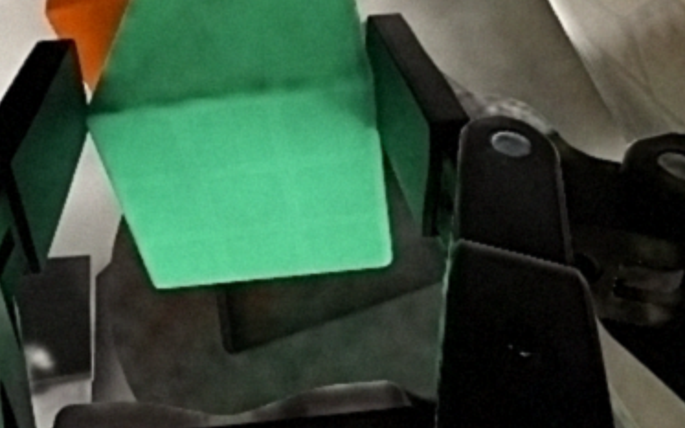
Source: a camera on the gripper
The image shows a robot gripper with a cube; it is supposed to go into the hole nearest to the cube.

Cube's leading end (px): (270, 188)
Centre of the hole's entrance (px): (310, 214)
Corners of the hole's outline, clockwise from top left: (198, 169), (374, 107), (459, 275), (223, 358)
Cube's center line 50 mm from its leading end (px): (229, 51)
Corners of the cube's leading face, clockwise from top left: (183, 130), (361, 106), (392, 269), (154, 292)
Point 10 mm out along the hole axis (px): (302, 195)
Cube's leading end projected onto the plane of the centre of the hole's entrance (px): (285, 222)
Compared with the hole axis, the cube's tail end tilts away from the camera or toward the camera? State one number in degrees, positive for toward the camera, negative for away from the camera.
-4
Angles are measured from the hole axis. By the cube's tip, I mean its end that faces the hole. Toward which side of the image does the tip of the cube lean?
Left
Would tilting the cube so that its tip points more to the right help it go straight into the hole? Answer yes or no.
yes
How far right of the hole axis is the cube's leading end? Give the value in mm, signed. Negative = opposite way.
-7.8
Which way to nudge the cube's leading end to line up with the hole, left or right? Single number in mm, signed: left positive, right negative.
-7.8
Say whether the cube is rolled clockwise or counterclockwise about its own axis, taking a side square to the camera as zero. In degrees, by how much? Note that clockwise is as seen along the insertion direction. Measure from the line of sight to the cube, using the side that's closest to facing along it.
Clockwise, 14°
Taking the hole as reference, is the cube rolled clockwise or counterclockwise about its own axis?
Clockwise
